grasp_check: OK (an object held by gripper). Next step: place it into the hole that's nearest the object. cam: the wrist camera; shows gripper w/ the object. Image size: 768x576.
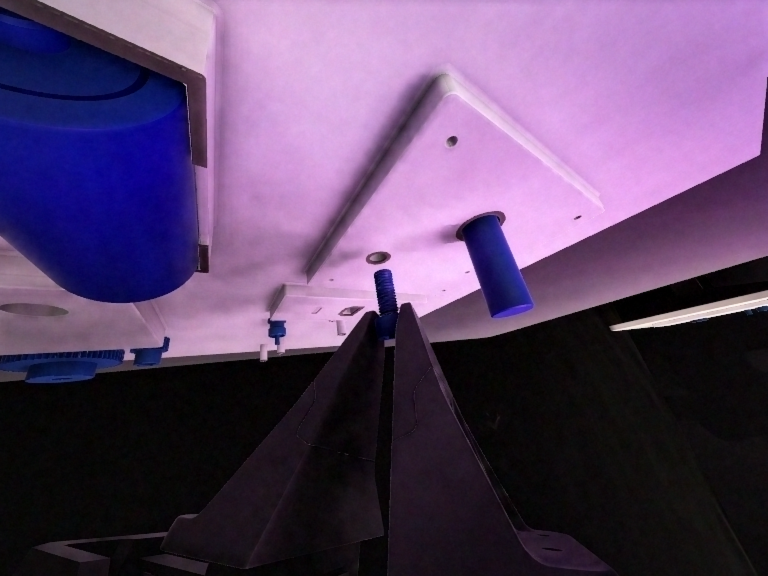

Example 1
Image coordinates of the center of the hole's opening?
x=378, y=258
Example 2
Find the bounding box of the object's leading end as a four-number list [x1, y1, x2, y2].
[373, 268, 391, 276]
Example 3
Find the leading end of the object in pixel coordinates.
x=382, y=273
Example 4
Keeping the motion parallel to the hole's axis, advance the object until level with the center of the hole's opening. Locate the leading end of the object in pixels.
x=378, y=248
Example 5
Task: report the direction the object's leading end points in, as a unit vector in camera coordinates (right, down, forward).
[-0.16, -0.93, 0.34]
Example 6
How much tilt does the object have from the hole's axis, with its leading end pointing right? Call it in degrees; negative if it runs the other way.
1
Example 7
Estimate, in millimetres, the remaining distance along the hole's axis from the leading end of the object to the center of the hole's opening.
12.7 mm
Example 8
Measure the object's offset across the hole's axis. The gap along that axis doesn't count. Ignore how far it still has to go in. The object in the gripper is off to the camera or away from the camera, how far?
To the camera, 9.4 mm.
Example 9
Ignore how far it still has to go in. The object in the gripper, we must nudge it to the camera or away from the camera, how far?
Away from the camera, 9.4 mm.
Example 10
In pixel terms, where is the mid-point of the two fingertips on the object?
x=393, y=310
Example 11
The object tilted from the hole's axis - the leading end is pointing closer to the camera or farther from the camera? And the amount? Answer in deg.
closer, 1°
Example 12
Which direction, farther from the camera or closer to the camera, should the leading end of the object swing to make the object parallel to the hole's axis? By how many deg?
farther, 1°
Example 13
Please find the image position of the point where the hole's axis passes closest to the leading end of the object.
x=382, y=281
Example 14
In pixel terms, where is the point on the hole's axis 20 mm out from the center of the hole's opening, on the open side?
x=385, y=295
